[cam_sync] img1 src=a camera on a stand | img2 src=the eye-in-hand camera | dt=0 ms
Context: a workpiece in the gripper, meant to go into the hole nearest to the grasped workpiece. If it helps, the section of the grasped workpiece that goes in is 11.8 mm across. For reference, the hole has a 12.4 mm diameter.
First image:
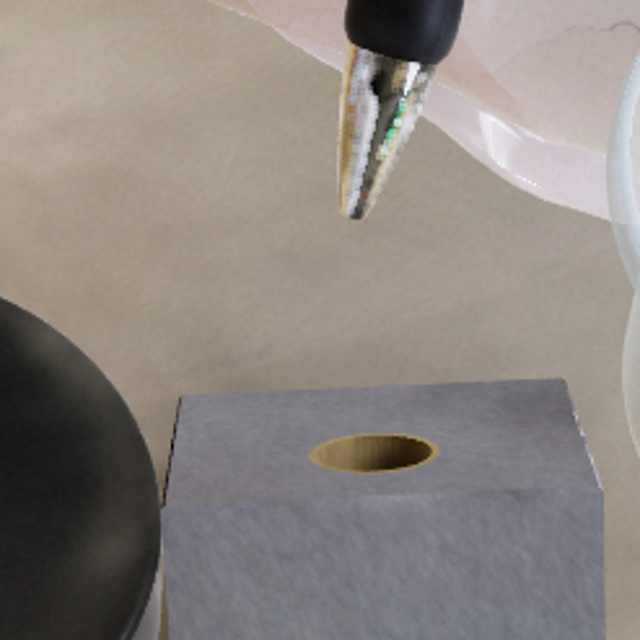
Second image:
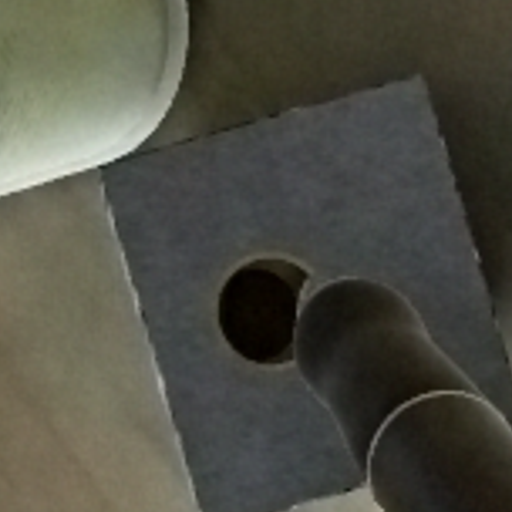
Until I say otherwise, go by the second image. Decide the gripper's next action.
Tilt the workpiece's back end 3° left and 16° up in the image, pivoting on its leading end. Shift the workpiece 2.5 mm left and 2.1 mm down in the image. Then guide it straight in.
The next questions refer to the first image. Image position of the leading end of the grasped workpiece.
[351, 216]
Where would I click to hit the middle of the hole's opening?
[374, 453]
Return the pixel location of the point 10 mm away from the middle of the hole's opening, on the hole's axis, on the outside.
[370, 363]
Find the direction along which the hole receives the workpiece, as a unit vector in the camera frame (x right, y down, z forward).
[0.04, 0.94, 0.33]
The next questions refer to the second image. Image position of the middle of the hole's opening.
[270, 311]
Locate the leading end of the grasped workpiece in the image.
[317, 286]
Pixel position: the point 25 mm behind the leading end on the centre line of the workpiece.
[366, 356]
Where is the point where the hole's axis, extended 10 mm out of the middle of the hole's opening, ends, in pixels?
[278, 309]
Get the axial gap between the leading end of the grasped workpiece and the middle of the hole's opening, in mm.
25.4
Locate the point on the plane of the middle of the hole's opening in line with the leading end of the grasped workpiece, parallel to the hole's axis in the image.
[292, 293]
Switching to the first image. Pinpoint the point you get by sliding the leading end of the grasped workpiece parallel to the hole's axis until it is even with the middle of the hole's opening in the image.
[362, 445]
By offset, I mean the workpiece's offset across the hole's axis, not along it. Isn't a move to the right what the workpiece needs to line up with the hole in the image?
Yes
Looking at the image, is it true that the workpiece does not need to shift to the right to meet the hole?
No
